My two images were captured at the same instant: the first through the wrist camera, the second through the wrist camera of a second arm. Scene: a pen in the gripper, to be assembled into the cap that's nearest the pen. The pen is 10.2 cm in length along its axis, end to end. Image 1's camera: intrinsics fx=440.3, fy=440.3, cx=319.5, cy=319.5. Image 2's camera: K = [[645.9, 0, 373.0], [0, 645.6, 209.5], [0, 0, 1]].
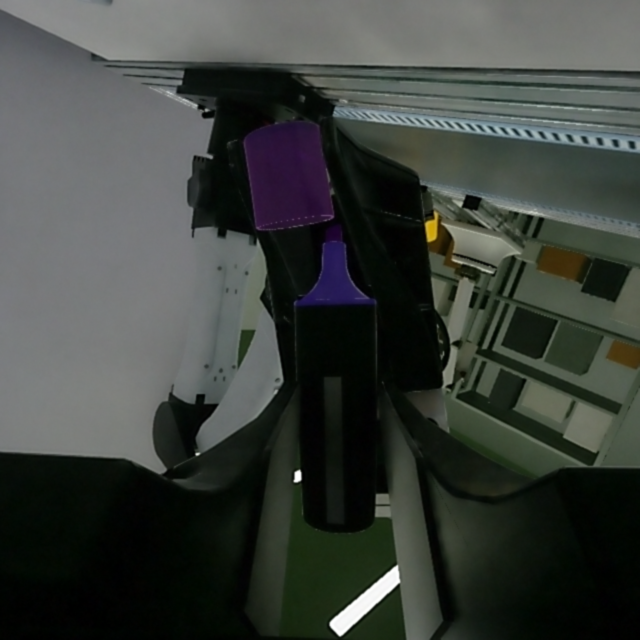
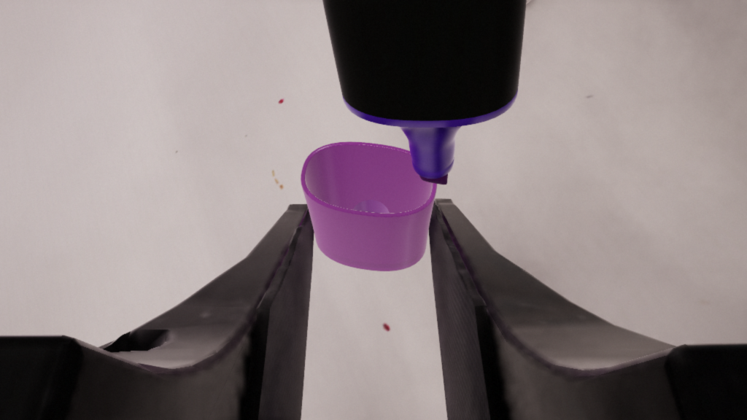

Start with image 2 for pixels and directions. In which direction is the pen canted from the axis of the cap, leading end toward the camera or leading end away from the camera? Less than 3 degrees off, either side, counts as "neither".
Toward
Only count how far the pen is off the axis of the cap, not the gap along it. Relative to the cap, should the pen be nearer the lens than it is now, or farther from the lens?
Farther
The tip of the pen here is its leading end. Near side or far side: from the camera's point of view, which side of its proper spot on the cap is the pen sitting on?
Near side
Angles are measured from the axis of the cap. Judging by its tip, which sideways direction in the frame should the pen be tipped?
Left
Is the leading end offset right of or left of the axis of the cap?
Right
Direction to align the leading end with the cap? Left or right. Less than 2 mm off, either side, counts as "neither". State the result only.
Left
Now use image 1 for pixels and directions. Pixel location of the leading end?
(334,224)
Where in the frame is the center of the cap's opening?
(295,222)
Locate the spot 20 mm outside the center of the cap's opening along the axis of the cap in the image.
(303,281)
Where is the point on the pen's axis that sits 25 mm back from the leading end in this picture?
(335,297)
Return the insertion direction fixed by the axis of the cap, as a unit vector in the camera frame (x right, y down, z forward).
[-0.15, -0.99, -0.07]
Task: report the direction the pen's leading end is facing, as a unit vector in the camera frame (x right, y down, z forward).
[-0.02, -1.00, 0.02]
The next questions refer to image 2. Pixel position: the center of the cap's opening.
(368,177)
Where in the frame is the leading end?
(435,182)
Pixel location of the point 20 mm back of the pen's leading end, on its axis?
(431,112)
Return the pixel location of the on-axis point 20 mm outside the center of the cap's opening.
(366,119)
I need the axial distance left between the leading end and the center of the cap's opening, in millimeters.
3
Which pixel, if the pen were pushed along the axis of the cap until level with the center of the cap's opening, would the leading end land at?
(434,189)
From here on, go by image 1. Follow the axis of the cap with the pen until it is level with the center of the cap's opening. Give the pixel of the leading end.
(332,216)
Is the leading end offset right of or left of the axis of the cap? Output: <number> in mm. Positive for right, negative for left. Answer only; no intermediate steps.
13
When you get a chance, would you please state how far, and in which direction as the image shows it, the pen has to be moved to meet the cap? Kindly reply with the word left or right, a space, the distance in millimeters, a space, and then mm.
left 13 mm
